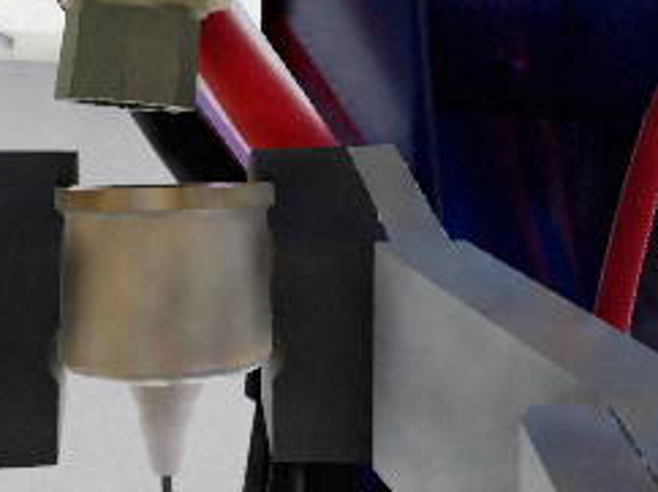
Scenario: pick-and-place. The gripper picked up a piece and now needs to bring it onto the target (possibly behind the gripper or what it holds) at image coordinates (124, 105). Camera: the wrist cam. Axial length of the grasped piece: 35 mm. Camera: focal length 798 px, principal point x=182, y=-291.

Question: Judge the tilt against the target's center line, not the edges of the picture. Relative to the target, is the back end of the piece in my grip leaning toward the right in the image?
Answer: Yes
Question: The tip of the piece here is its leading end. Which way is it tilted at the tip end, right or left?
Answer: left
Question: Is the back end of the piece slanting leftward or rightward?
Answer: It slants rightward.
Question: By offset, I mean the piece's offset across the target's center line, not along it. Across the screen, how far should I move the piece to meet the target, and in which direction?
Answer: 4.4 mm to the left
